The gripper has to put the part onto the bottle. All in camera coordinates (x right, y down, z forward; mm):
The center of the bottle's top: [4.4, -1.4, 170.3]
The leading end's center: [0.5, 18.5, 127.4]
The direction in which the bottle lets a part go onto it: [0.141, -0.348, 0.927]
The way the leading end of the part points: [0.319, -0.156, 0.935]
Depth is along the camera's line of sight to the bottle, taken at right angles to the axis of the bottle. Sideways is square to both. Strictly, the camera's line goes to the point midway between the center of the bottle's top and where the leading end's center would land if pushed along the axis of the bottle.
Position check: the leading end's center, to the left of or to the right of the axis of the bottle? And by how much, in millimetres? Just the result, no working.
right, 4 mm

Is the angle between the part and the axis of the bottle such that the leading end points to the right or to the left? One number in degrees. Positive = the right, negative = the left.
13

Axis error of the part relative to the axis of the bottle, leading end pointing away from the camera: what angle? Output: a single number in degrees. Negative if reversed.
7

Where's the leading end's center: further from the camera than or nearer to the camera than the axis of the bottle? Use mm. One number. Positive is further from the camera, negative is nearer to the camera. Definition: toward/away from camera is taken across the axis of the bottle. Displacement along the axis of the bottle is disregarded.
3
